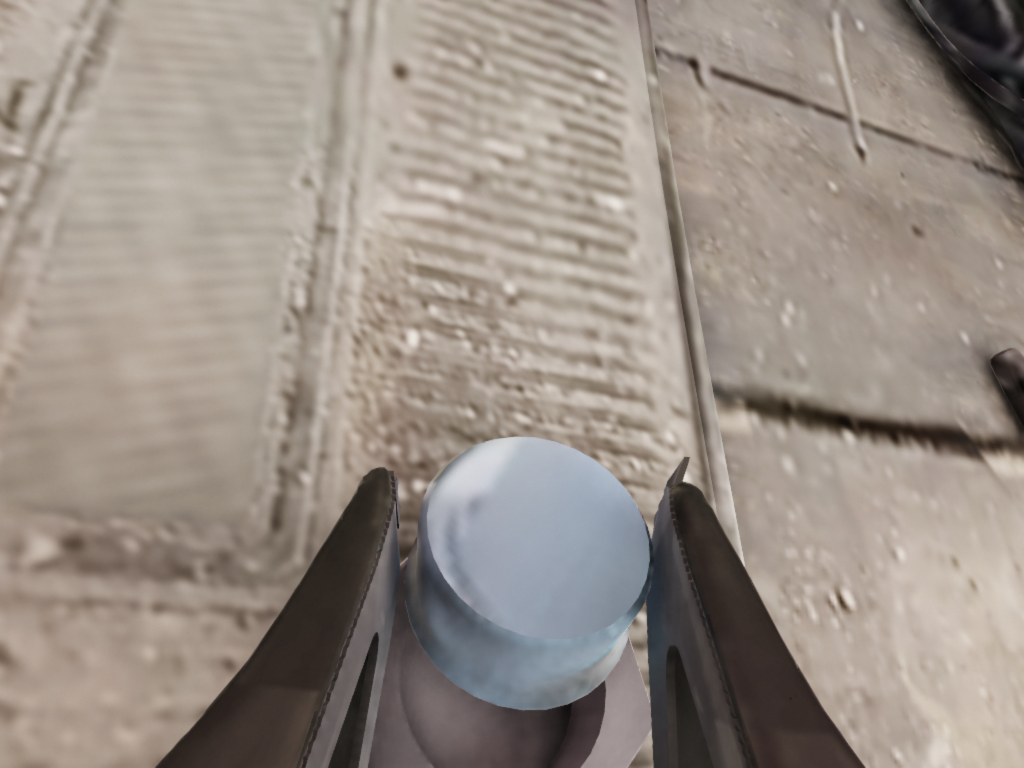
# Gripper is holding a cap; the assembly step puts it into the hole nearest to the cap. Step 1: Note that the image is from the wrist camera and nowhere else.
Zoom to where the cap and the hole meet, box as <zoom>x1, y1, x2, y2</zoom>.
<zoom>290, 198, 860, 768</zoom>
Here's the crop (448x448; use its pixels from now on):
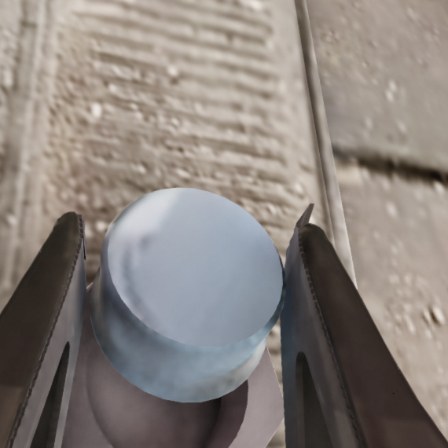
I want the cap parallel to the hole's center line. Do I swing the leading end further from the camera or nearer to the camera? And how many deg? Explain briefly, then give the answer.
Leading end at (179, 310)
20 mm back along its center line: (203, 260)
If it were straight, that would be at (227, 286)
The difference has a component of 10.9 px nearer to the camera
At about 5.37 px/mm, that's 10.9 / 5.37 = 2.0 mm
Its rear end leans asin(2.0 / 20) = 6° that way, so its leading end points further from the camera
Final answer: Nearer, 6 degrees
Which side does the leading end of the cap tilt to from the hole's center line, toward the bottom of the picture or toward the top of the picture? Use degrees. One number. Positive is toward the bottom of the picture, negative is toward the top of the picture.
15
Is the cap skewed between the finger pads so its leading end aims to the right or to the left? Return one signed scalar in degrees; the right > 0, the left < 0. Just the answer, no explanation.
-8
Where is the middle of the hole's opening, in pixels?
(170, 376)
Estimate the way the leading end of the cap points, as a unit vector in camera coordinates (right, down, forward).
[-0.19, 0.63, 0.76]
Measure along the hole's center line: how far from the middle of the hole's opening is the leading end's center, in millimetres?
13.6 mm
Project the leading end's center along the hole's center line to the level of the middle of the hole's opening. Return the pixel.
(154, 322)
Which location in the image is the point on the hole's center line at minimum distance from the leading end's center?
(198, 369)
